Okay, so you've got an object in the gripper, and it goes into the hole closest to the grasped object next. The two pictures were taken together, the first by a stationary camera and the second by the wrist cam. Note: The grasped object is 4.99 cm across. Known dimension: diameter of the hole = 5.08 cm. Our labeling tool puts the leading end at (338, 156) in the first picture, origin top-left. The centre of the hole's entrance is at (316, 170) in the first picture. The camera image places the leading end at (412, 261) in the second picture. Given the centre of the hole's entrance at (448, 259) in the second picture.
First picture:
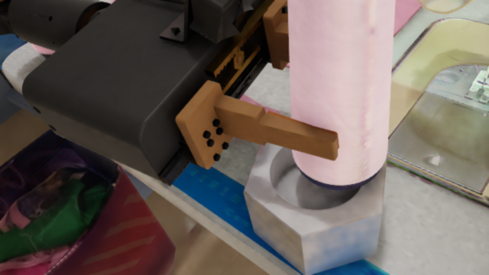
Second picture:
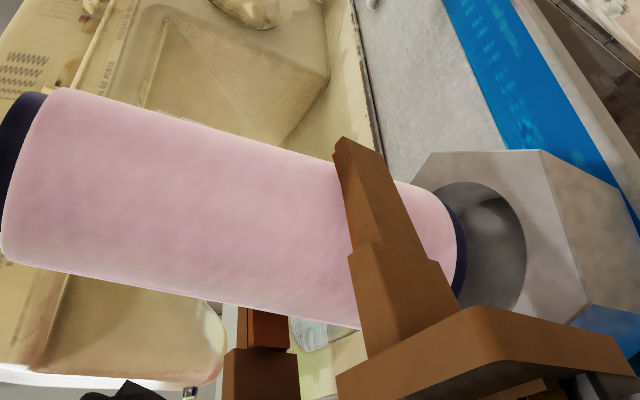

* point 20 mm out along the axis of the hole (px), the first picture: (314, 145)
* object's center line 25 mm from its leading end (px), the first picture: (338, 124)
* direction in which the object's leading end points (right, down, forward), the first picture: [0.16, 0.67, 0.72]
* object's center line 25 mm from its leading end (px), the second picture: (354, 248)
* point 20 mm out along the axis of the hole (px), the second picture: (400, 248)
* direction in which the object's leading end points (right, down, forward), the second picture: [0.85, 0.25, 0.47]
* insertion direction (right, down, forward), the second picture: [0.85, 0.24, 0.46]
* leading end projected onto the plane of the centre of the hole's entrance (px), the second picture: (414, 262)
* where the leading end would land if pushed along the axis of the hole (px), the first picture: (338, 156)
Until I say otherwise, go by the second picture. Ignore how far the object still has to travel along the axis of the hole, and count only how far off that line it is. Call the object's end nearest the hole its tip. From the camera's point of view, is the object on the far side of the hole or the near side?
The far side
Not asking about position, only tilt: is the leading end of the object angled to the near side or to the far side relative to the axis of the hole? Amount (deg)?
0°
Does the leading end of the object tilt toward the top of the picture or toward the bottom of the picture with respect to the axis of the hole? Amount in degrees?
1° down
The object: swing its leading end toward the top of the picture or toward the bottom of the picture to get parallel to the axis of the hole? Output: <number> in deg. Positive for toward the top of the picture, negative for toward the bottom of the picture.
1
